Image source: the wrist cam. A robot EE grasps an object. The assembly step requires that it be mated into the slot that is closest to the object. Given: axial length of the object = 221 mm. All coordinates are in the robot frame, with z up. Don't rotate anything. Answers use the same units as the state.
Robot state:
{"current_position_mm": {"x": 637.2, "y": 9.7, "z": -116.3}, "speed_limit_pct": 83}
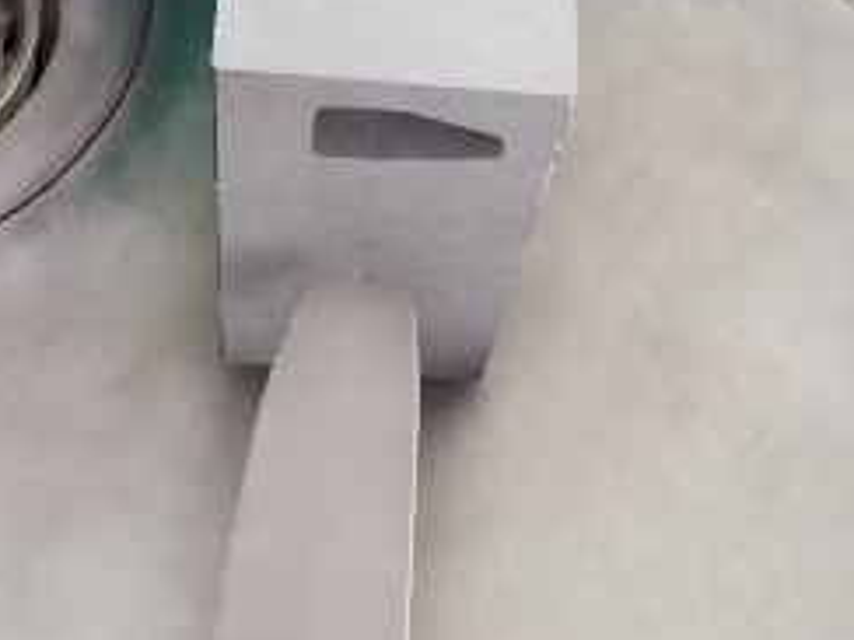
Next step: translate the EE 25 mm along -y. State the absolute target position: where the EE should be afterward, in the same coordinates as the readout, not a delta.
{"x": 637.2, "y": -15.3, "z": -116.3}
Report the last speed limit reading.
83%
